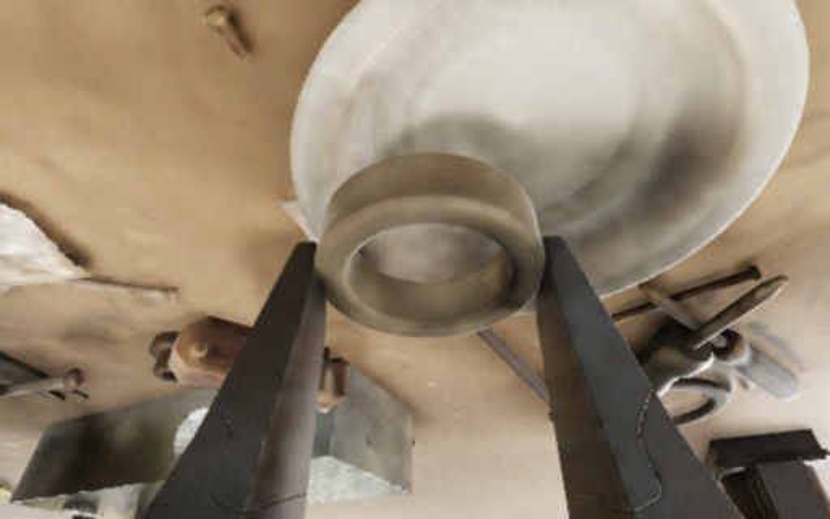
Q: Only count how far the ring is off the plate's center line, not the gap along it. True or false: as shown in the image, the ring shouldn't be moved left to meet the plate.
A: True
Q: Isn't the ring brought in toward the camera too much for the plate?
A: No
